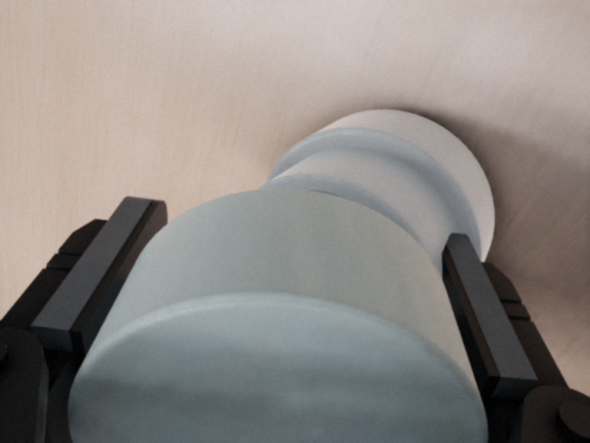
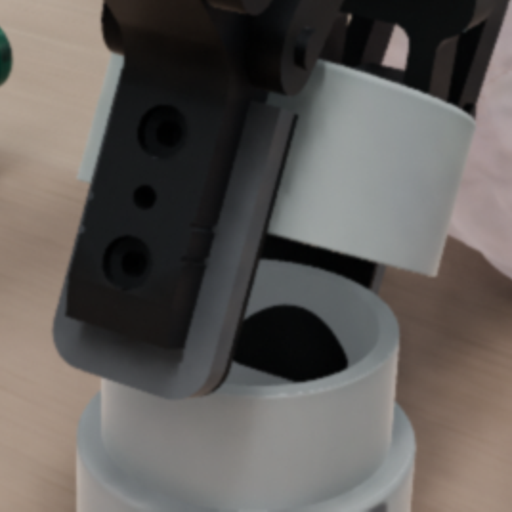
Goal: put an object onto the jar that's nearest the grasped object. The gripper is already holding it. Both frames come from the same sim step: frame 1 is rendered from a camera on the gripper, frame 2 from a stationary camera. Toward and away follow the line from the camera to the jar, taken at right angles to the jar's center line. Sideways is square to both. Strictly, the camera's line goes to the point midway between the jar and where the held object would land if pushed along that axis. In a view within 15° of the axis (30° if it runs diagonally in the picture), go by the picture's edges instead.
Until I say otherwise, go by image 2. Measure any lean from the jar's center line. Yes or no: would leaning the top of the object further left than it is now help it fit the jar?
yes

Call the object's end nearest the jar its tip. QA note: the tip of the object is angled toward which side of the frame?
Left

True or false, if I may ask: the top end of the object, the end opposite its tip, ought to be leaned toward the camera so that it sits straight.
True
